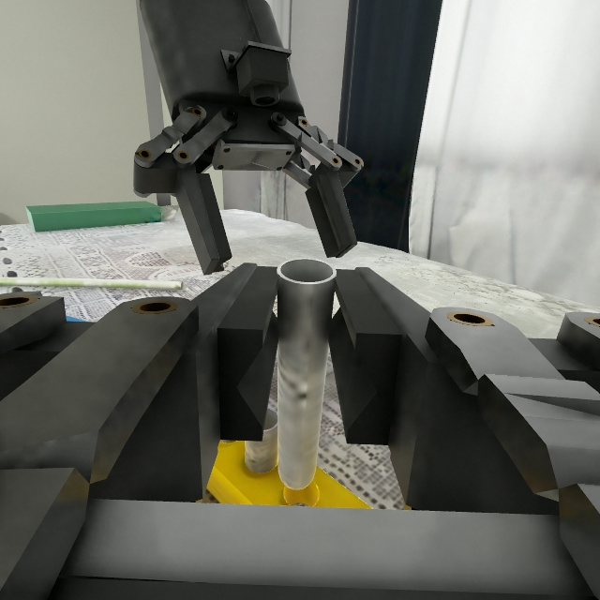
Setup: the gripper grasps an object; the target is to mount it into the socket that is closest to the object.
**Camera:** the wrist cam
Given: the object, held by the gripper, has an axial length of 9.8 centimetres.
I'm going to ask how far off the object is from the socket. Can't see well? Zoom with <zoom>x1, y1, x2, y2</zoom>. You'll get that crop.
<zoom>170, 370, 400, 600</zoom>
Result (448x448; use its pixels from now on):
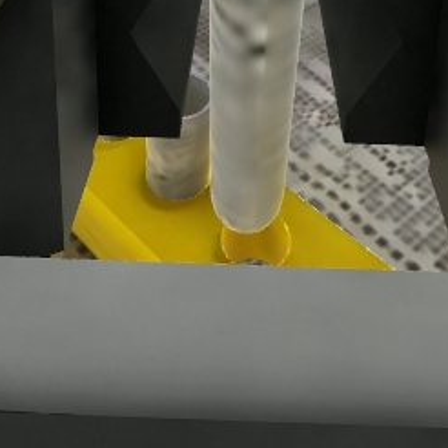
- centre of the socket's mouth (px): [256, 238]
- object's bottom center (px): [246, 207]
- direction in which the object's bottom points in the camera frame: [-0.04, 0.86, 0.51]
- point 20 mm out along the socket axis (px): [260, 176]
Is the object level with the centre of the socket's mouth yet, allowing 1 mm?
no
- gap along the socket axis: 17.8 mm
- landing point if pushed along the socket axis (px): [242, 263]
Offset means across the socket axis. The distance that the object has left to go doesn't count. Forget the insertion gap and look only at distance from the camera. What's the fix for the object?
Move it away from the camera.
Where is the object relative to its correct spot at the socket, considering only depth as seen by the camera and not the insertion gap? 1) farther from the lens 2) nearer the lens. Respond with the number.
2
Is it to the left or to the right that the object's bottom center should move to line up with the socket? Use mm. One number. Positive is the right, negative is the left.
2.7
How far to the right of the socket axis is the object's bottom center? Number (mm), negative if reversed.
-2.7
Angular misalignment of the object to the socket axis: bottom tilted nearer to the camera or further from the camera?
further
